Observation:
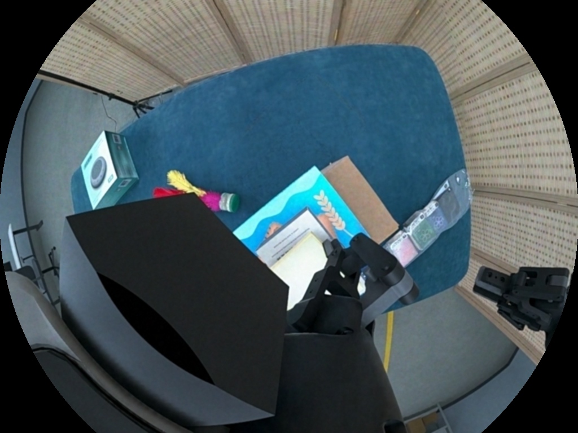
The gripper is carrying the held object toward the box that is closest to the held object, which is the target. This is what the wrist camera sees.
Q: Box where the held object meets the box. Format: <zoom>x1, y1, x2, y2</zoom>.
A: <zoom>190, 170, 420, 400</zoom>
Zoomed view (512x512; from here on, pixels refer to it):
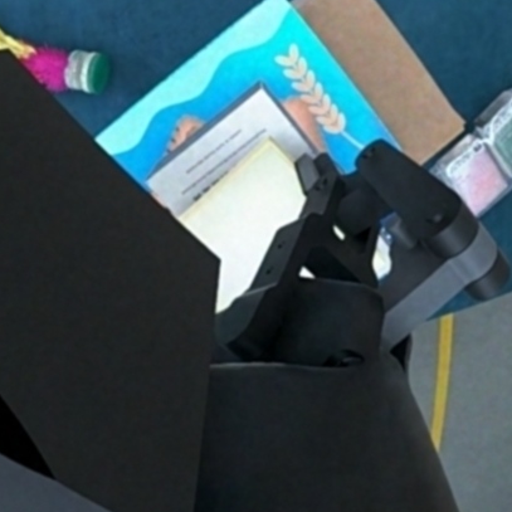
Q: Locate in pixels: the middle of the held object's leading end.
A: [268, 243]
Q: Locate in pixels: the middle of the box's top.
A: [279, 227]
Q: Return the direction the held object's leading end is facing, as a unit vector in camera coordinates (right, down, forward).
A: [0.05, -0.18, 0.98]
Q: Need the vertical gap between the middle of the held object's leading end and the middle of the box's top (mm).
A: 2.1 mm
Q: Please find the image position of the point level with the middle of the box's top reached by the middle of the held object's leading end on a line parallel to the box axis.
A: [268, 241]
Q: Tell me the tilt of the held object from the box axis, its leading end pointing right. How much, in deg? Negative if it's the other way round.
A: -1
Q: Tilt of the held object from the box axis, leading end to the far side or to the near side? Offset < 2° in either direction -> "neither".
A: neither
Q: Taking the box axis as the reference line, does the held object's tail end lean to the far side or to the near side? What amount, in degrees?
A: 0°
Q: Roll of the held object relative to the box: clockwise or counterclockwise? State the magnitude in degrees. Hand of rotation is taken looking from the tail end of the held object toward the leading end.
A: counterclockwise, 5°
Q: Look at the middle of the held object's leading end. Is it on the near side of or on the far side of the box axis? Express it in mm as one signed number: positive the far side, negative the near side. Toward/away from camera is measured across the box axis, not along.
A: 6.4
